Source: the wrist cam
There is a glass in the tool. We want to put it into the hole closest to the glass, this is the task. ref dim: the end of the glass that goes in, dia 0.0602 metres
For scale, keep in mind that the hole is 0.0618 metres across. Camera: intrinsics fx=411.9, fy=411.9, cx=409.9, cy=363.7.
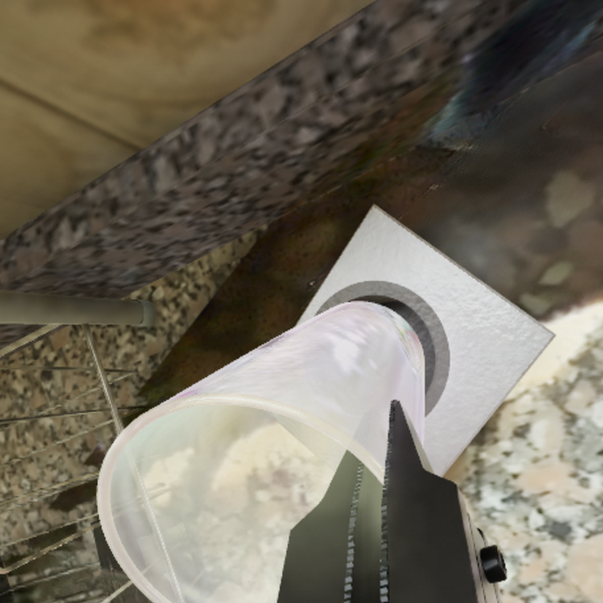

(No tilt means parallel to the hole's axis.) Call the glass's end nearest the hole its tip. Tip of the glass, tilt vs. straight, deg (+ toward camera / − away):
-6°

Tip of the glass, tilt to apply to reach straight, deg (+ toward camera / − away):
6°

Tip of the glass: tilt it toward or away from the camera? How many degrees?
Toward, 6°

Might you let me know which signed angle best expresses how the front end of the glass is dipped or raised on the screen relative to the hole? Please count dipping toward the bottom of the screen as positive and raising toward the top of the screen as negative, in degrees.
-18°

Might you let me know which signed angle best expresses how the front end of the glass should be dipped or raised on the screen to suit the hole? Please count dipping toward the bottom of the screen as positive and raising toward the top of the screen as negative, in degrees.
+18°
